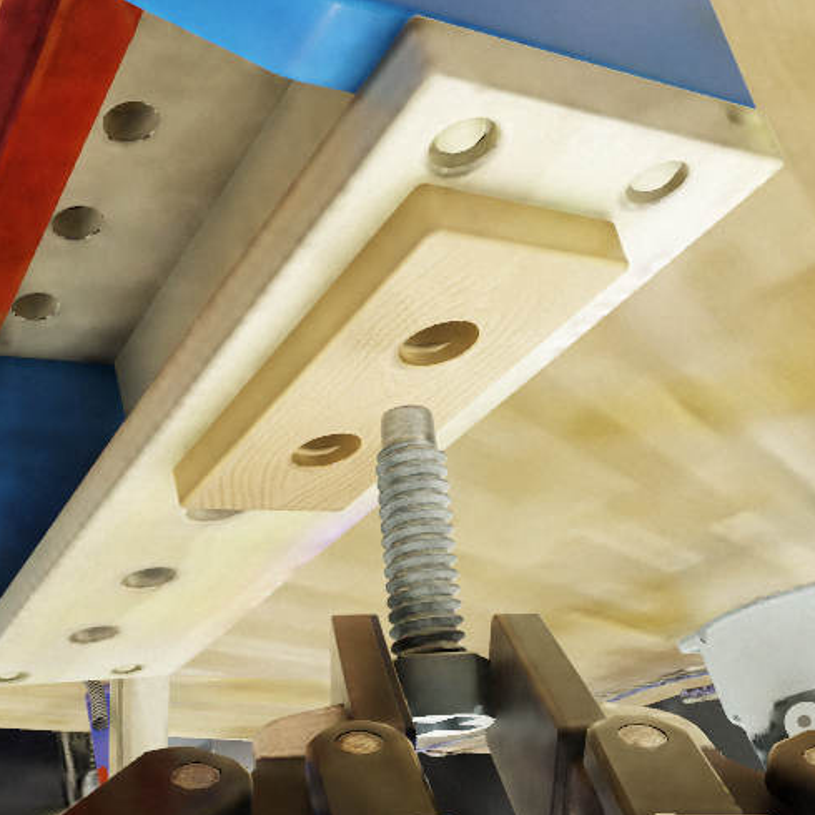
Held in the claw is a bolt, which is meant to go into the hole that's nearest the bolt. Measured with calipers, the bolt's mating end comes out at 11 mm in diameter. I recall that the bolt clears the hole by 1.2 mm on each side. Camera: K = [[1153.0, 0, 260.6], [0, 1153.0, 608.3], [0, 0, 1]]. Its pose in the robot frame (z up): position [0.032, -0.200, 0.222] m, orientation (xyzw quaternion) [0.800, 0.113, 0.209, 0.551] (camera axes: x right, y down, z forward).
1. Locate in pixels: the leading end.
[406, 414]

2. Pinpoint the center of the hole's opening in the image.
[439, 345]

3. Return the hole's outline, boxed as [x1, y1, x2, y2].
[399, 321, 480, 367]

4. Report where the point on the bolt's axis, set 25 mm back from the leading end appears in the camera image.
[420, 561]

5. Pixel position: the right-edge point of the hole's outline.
[480, 332]

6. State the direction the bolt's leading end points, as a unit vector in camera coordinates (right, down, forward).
[-0.05, -0.96, 0.28]

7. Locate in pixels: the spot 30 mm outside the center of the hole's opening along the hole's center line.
[488, 509]

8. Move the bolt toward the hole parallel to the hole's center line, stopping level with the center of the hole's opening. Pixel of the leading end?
[389, 354]

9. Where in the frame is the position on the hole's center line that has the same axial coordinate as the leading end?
[457, 405]

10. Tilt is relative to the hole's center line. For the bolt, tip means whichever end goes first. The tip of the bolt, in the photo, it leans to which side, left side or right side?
right

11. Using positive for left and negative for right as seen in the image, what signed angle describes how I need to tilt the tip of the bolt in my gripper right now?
9°

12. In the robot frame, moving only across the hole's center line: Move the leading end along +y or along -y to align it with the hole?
+y

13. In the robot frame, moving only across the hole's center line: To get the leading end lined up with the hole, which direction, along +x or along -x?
+x

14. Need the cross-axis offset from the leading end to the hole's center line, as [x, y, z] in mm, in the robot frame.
[7.8, 3.4, 0.0]

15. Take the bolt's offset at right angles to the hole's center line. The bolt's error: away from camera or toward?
Toward the camera.

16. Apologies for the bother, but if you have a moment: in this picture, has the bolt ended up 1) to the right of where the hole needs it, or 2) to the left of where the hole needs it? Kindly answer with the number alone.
2

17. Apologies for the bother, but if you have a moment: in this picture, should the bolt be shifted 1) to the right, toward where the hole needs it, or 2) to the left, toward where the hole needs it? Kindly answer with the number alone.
1
